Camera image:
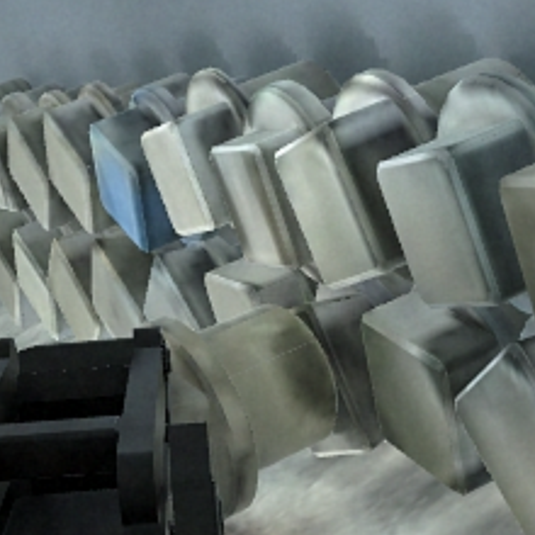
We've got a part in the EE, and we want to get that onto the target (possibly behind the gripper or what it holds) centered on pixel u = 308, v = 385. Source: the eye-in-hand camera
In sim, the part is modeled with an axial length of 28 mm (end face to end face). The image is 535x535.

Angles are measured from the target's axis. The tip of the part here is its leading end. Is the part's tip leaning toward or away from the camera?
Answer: It's leaning away from the camera.
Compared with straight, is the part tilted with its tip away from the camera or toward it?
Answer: It's tilted with its tip away from the camera.
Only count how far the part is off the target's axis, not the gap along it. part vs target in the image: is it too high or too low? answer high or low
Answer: high
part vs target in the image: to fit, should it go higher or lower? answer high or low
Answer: low
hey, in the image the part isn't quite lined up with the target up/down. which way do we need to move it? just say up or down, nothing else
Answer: down
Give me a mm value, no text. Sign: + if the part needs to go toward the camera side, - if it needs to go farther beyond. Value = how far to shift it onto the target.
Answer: -3.4
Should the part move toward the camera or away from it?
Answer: away
